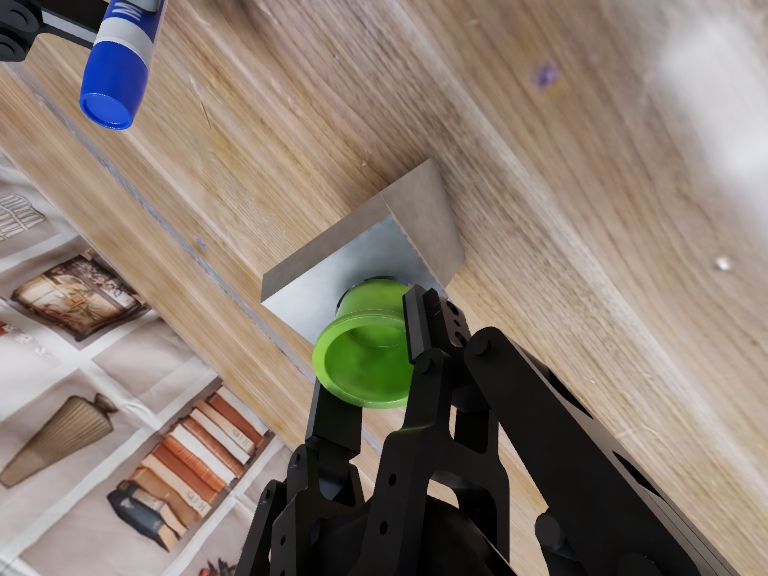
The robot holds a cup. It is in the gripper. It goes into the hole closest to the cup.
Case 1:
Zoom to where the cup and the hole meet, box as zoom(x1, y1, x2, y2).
zoom(290, 210, 500, 420)
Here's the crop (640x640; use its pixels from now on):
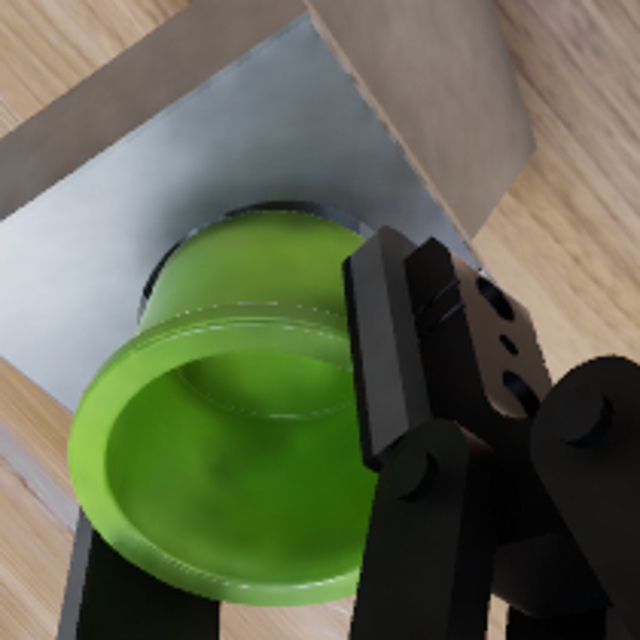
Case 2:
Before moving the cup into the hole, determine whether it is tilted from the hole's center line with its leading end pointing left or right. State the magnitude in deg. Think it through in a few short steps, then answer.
Leading end at [279, 317]
30 mm back along its center line: [267, 452]
If it were straight, that would be at [327, 460]
The difference has a component of 54.7 px left
At about 7.44 px/mm, that's 54.7 / 7.44 = 7.4 mm
Its back end leans asin(7.4 / 30) = 14° that way, so its leading end points right
Answer: right, 14°
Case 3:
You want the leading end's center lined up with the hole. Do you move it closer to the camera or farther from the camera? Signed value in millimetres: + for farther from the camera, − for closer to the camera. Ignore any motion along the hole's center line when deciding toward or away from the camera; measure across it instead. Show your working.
Leading end at [279, 317], hole at [268, 309]
Gap along the axis ≈ 8.9 mm
Pushed straight in, it lands at [267, 282]
Its miss has a component of 25.8 px closer to the camera
Scale that way ≈ 4.53 px/mm
Offset = 25.8 / 4.53 = 5.7 mm
Answer: 5.7
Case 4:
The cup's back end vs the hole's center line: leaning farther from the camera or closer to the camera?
closer
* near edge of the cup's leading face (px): [248, 210]
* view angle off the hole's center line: 42°
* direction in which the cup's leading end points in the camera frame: [0.05, -0.54, 0.84]
